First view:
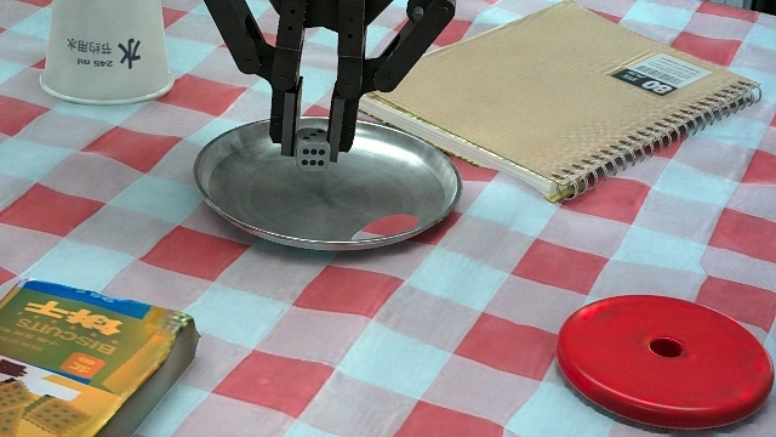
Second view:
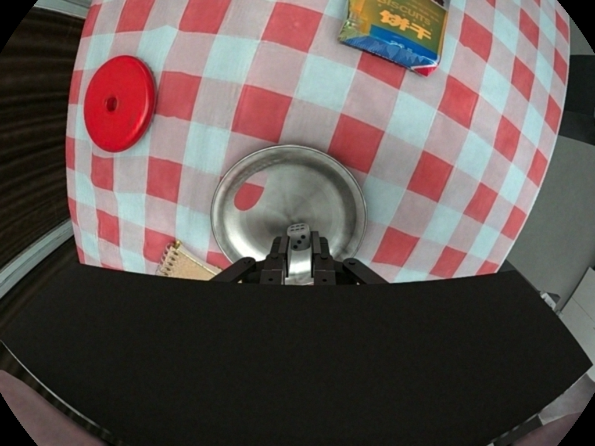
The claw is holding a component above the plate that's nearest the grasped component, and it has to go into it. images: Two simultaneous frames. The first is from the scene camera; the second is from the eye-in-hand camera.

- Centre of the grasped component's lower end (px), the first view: [310, 164]
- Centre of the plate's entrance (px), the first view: [328, 176]
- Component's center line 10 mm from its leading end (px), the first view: [312, 147]
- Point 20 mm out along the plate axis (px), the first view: [330, 142]
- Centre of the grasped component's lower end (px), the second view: [299, 232]
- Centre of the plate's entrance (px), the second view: [288, 224]
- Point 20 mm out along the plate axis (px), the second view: [286, 235]
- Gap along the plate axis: 2.9 mm
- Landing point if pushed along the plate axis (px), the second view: [299, 230]
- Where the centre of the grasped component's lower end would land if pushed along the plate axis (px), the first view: [310, 169]

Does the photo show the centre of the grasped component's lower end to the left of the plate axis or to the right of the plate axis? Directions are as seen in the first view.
Left

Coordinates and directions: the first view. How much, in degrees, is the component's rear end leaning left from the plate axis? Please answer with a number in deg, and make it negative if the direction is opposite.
-1

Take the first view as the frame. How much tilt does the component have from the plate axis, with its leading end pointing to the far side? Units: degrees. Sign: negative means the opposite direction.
+1

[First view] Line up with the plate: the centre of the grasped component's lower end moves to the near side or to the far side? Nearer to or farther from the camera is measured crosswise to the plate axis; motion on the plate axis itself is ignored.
Near side

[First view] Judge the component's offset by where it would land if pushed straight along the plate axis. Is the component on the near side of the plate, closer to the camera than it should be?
No
